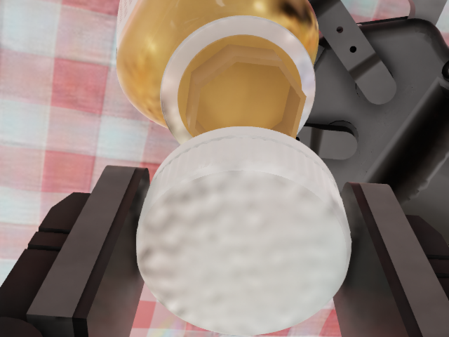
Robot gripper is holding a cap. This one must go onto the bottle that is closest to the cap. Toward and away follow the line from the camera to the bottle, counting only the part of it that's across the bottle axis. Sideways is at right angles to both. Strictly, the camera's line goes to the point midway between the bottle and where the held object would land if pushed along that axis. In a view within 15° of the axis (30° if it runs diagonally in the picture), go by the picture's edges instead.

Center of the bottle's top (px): [247, 113]
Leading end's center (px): [242, 214]
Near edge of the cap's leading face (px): [208, 130]
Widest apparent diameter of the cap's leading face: 194 px
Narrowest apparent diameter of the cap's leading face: 162 px
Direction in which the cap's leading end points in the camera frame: [0.04, -0.48, 0.88]
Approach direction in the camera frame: [-0.16, -0.50, 0.85]
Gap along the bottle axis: 38 mm
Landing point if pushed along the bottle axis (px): [214, 127]

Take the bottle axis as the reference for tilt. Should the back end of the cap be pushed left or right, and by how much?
Right, 10°

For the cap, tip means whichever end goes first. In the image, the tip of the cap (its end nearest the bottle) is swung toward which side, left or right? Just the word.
right

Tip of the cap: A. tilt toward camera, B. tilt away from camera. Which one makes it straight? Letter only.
A
